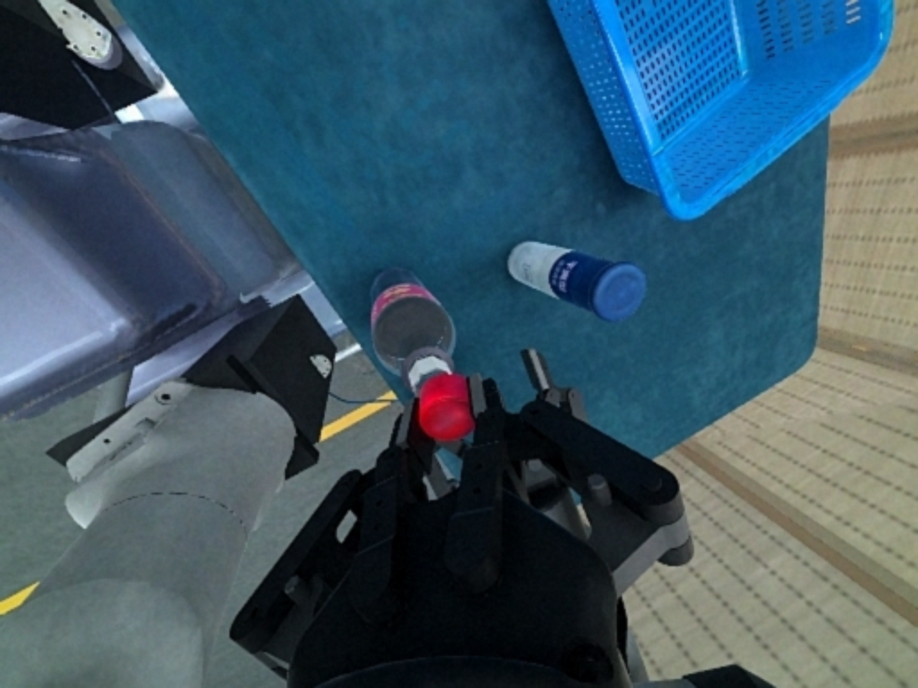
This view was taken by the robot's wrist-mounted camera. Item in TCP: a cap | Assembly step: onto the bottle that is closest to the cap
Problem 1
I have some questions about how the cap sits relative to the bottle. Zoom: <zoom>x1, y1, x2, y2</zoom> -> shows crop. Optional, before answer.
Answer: <zoom>380, 300, 560, 480</zoom>
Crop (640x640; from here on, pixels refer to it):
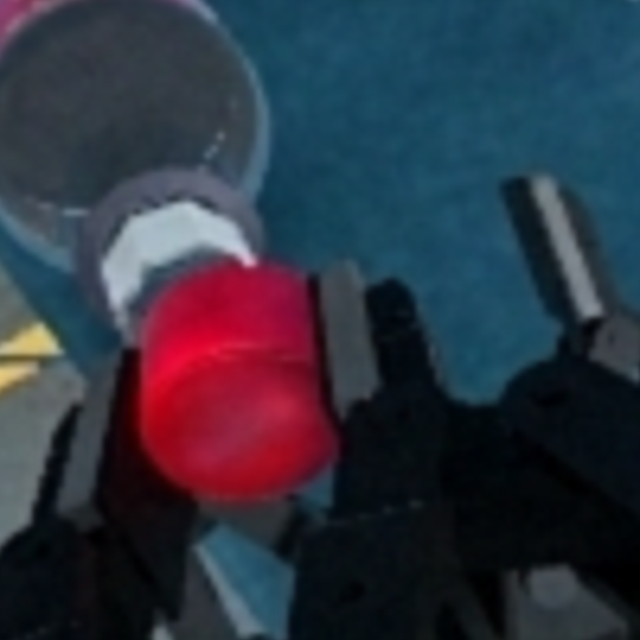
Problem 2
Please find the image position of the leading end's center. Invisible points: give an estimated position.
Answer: x=241, y=341
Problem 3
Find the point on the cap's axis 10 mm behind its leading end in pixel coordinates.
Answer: x=244, y=386
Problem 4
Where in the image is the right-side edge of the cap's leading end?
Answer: x=336, y=315
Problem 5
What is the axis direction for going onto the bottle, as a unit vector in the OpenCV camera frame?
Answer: [-0.26, -0.37, 0.89]
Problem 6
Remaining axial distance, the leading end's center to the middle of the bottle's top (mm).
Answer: 6.3 mm
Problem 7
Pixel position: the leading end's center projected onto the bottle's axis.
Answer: x=201, y=333
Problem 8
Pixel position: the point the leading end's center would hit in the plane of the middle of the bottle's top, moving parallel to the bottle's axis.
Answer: x=232, y=321
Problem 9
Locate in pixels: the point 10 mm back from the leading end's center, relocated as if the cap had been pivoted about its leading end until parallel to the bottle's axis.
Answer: x=257, y=376
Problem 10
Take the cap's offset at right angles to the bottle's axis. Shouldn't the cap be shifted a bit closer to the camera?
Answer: Yes
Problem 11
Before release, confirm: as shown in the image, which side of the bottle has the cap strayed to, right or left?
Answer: Right
